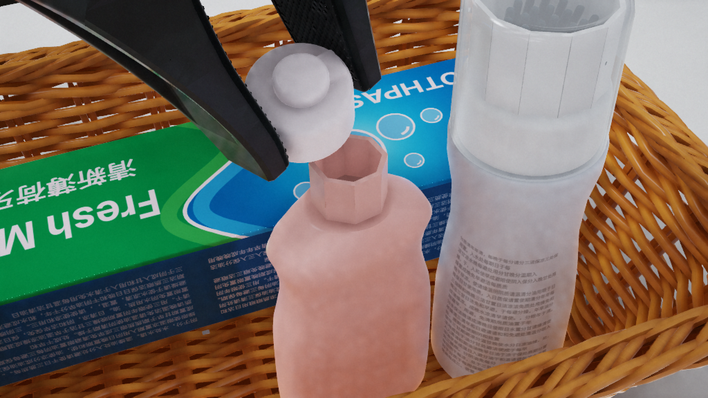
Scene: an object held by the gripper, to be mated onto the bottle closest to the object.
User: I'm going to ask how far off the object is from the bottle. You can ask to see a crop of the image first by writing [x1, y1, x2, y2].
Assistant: [160, 0, 440, 280]
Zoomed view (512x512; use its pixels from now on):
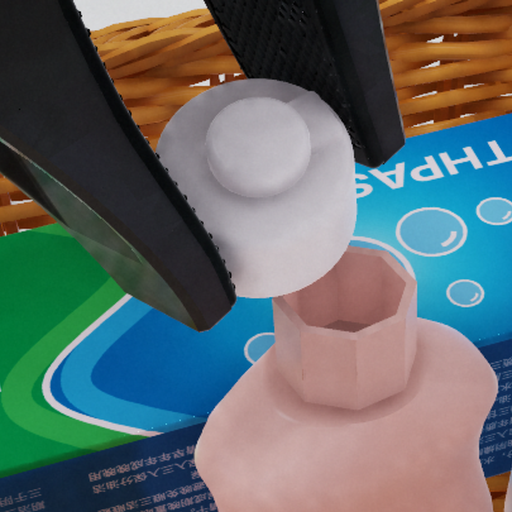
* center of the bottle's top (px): [344, 290]
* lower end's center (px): [261, 217]
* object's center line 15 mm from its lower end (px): [252, 155]
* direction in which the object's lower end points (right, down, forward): [0.03, 0.43, 0.90]
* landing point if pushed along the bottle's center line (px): [267, 291]
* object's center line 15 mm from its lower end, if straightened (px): [254, 125]

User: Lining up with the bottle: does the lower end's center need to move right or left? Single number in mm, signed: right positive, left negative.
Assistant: 11

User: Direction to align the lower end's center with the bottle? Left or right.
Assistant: right

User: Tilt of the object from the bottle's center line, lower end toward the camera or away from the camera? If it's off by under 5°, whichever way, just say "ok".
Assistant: away

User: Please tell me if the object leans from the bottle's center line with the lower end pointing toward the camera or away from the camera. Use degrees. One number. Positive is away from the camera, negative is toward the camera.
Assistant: 20
